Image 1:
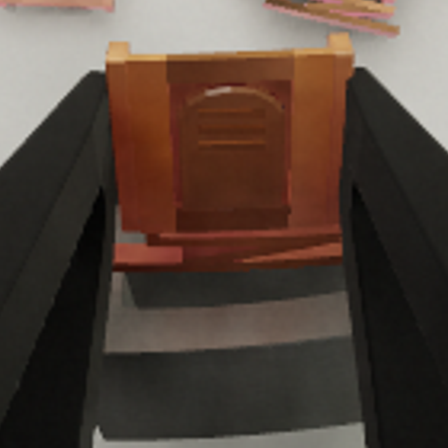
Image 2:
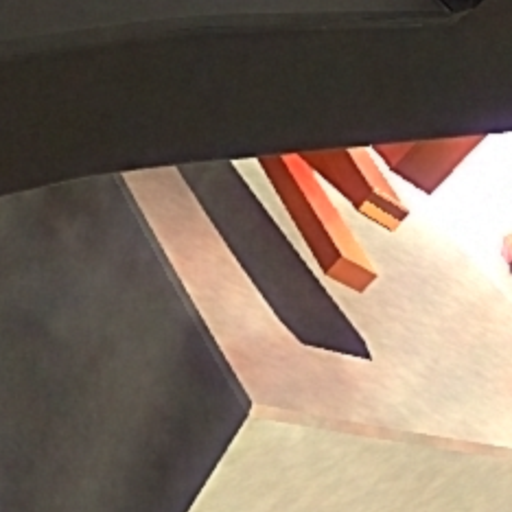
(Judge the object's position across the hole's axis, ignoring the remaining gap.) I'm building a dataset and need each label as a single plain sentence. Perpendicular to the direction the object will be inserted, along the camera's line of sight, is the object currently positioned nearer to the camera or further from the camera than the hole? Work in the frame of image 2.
It is positioned further from the camera.

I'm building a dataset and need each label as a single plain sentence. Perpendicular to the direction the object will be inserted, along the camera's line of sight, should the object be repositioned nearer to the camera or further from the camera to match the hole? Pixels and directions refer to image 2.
It should be repositioned nearer to the camera.

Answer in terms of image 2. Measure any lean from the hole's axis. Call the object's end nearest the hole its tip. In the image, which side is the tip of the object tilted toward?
Left

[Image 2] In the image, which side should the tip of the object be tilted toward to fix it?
Right

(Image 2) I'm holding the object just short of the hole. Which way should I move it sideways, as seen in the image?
Right.
